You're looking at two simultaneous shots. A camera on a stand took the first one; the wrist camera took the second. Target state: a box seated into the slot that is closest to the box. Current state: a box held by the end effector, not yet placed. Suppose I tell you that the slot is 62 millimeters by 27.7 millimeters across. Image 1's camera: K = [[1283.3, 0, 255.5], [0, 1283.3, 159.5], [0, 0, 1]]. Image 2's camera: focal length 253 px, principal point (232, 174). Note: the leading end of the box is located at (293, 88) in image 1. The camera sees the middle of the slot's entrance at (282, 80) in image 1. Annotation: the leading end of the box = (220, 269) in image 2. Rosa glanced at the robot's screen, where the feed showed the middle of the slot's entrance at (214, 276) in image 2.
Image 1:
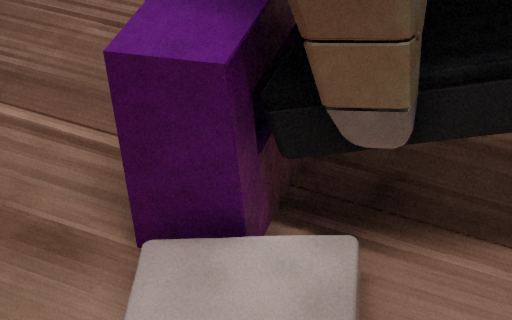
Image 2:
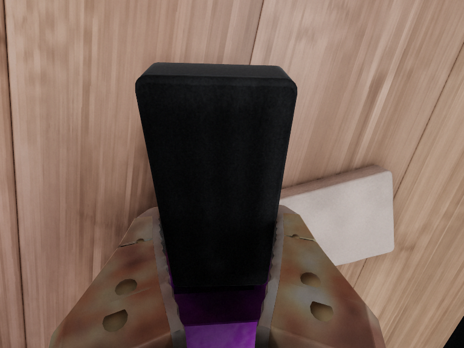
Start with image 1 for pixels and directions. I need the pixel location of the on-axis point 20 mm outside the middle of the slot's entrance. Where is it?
(333, 86)

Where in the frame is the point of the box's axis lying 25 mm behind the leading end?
(355, 79)

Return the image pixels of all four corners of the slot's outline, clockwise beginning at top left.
(304, 9), (309, 70), (258, 156), (251, 92)

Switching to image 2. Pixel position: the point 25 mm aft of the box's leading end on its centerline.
(220, 245)

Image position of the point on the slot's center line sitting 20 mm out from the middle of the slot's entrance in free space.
(213, 252)

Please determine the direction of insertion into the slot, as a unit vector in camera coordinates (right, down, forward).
[0.00, 0.94, 0.33]

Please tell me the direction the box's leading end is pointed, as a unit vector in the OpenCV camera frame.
[-0.02, 0.82, 0.57]

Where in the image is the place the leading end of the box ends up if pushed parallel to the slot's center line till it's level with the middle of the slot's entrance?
(220, 276)

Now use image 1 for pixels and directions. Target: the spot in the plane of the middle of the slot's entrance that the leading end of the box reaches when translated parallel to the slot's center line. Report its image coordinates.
(278, 86)

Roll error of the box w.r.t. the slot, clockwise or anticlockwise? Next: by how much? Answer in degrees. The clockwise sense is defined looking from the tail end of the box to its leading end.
1° clockwise

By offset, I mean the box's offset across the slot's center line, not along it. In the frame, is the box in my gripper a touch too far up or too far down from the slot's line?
down

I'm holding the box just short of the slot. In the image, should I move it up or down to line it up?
up

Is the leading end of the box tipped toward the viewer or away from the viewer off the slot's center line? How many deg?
9° away

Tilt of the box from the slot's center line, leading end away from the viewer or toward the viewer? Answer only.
away

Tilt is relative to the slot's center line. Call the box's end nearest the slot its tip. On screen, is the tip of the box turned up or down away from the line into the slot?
down

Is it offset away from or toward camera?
Toward

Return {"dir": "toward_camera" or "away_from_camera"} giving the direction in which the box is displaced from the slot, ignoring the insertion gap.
{"dir": "toward_camera"}
